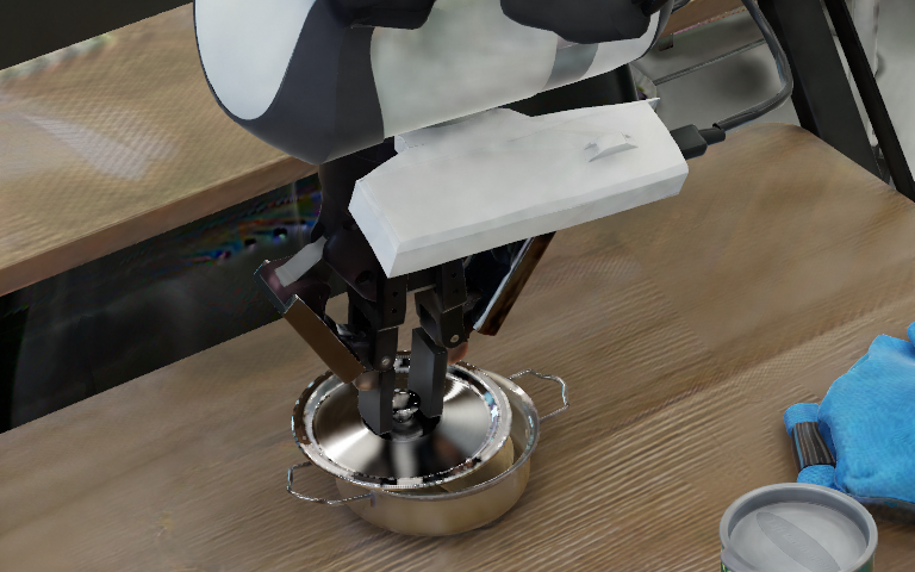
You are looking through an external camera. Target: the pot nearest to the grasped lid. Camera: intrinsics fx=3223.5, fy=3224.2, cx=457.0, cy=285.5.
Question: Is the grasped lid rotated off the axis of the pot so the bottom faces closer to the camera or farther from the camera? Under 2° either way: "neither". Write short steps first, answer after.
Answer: If it were straight, the grasped lid would be seen about 52° from end-on
It's seen about 51° from end-on
Its rear end leans 52 - 51 = 1° closer to the camera, so its bottom points farther from the camera
Answer: neither
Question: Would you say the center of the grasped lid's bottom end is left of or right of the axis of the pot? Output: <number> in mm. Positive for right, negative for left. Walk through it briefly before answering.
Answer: Bottom at (401, 423), pot at (430, 426)
Gap along the axis ≈ 6.7 mm
Pushed straight on, it lands at (402, 435)
Its miss has a component of 28.5 px left
Scale that way ≈ 2.23 px/mm
Offset = 28.5 / 2.23 = 12.8 mm
Answer: -12.8
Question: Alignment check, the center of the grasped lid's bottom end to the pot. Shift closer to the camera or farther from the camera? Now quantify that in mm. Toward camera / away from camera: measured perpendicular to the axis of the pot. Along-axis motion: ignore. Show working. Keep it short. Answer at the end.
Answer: Bottom at (401, 423), pot at (430, 426)
Gap along the axis ≈ 6.7 mm
Pushed straight on, it lands at (402, 435)
Its miss has a component of 7.1 px closer to the camera
Scale that way ≈ 1.37 px/mm
Offset = 7.1 / 1.37 = 5.2 mm
Answer: 5.2 mm farther
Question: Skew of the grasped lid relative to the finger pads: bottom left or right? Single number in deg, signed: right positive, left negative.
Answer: 2
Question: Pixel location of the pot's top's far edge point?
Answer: (427, 361)
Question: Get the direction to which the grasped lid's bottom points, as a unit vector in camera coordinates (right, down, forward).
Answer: [0.02, 0.81, 0.59]
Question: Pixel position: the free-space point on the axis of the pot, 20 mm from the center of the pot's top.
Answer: (429, 391)
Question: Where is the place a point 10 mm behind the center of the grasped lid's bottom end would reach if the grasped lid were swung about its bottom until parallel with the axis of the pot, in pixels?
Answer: (401, 405)
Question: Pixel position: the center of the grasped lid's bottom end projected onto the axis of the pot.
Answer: (430, 415)
